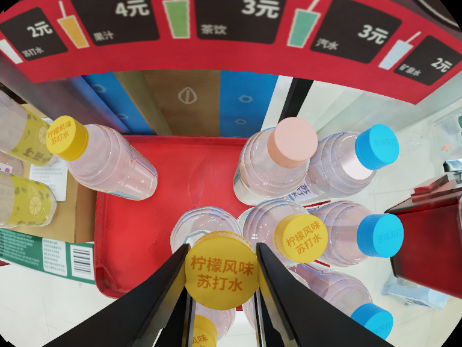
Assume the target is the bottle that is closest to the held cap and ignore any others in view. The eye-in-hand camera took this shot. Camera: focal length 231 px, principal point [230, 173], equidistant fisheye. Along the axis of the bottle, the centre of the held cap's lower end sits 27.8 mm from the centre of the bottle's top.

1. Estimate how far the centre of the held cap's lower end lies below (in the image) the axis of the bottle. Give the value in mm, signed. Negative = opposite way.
1

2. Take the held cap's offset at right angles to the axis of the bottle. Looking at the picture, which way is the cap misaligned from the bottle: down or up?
Down

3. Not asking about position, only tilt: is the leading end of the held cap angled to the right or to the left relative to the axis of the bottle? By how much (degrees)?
2° right
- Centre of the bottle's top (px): [202, 252]
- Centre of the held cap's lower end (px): [222, 264]
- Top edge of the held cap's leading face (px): [222, 230]
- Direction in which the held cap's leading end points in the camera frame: [-0.02, 0.16, 0.99]
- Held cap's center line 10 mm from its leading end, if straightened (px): [222, 268]
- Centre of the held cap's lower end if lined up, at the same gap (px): [197, 261]
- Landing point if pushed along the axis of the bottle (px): [221, 255]
